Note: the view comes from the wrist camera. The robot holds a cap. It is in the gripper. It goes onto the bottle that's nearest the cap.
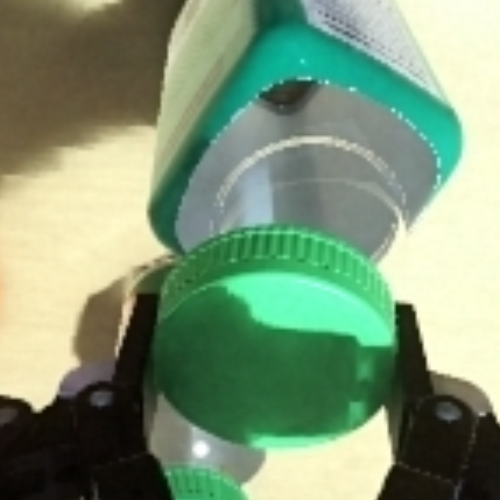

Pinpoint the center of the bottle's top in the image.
[309, 226]
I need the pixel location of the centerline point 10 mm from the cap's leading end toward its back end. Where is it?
[274, 348]
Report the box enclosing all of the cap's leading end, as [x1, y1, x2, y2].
[158, 224, 395, 400]
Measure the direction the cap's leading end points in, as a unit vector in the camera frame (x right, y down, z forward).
[0.06, -0.56, 0.83]
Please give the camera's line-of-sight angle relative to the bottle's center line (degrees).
35
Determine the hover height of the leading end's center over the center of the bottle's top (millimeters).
36
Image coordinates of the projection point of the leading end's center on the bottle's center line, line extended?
[322, 309]
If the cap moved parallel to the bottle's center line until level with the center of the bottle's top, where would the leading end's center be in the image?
[269, 236]
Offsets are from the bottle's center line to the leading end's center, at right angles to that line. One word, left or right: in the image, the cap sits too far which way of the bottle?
left
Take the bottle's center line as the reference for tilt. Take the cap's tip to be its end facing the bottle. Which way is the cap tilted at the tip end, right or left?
Right
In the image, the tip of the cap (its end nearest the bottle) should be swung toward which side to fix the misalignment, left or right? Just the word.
left
